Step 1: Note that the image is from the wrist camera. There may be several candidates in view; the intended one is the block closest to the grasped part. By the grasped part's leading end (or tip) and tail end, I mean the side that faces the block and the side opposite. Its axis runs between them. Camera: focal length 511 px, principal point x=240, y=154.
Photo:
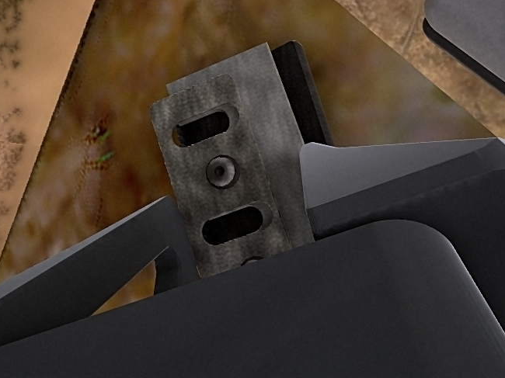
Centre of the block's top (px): x=270, y=218
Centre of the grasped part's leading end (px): x=257, y=217
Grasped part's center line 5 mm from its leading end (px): x=252, y=217
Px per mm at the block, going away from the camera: 3.4
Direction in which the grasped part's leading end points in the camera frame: [0.25, 0.12, 0.96]
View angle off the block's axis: 27°
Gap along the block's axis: 8.4 mm
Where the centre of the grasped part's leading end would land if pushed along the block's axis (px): x=272, y=217

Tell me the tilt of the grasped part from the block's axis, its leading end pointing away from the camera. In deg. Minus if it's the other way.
17

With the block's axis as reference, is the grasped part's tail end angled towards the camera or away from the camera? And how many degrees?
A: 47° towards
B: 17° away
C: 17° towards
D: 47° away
C
